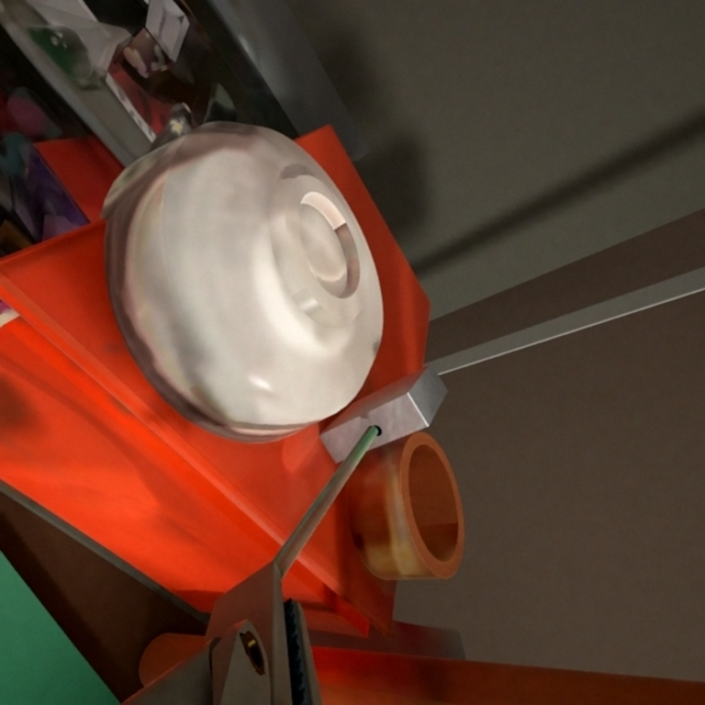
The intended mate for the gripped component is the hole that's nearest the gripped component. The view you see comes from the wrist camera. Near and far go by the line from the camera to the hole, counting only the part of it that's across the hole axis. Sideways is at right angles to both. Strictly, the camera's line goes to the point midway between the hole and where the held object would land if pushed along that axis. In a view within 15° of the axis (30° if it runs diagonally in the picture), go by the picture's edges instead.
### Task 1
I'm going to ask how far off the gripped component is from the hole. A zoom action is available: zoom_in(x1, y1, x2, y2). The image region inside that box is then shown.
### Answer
zoom_in(320, 370, 420, 470)
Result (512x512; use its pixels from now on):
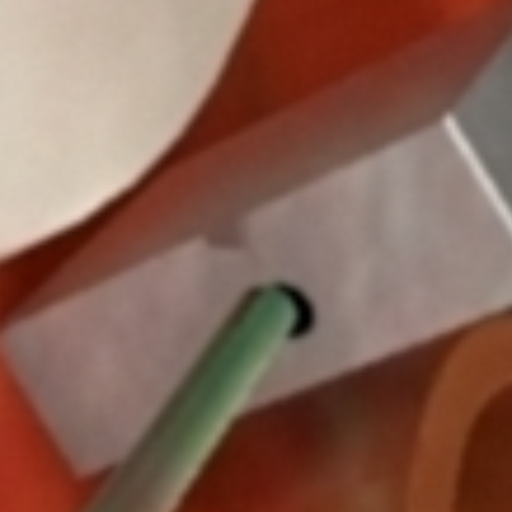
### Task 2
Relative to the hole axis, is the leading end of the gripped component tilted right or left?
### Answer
Left
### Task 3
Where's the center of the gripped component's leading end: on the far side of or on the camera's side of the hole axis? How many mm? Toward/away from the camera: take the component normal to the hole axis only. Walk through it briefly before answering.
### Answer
Leading end at (267, 308), hole at (286, 311)
Gap along the axis ≈ 7.2 mm
Pushed straight in, it lands at (290, 280)
Its miss has a component of 26.8 px towards the camera
Scale that way ≈ 6.69 px/mm
Offset = 26.8 / 6.69 = 4.0 mm
Answer: Camera's side, 4.0 mm
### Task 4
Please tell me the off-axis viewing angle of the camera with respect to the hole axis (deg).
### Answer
37°
